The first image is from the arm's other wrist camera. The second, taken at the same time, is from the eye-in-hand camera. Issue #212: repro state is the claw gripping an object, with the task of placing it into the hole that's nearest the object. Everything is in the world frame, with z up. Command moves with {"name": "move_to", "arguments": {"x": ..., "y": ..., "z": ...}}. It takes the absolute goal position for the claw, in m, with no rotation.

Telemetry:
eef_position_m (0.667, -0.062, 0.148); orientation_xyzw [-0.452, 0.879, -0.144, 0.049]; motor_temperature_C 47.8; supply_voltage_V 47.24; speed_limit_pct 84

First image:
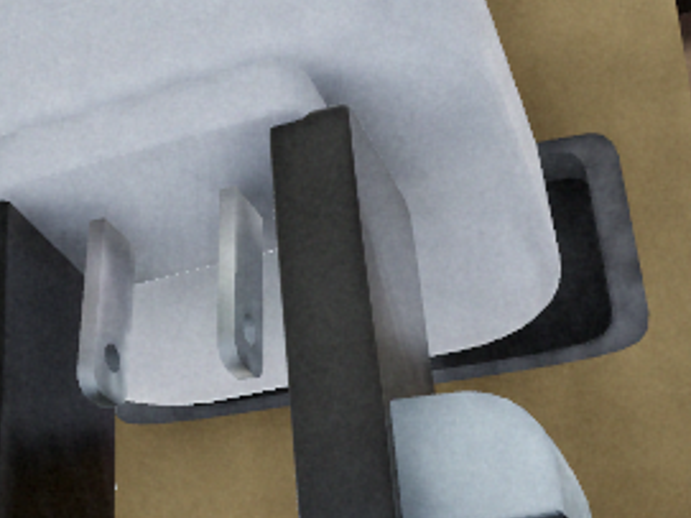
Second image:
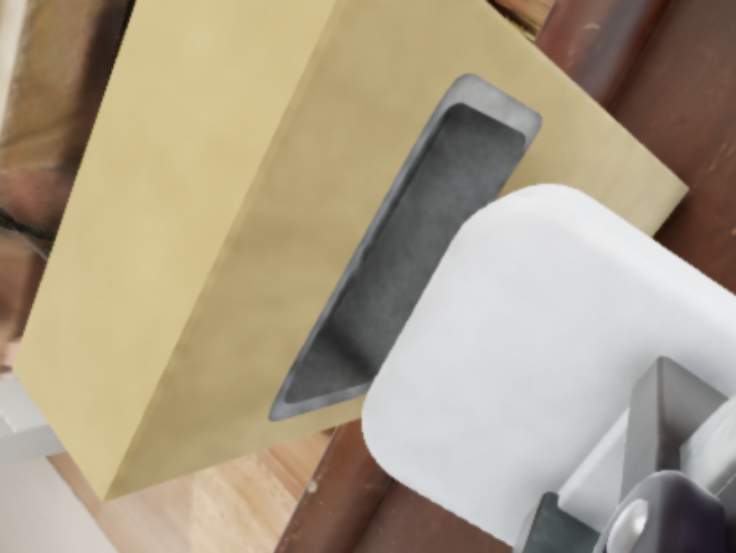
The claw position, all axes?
(0.667, -0.062, 0.148)
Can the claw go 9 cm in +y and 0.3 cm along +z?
{"name": "move_to", "arguments": {"x": 0.667, "y": 0.028, "z": 0.151}}
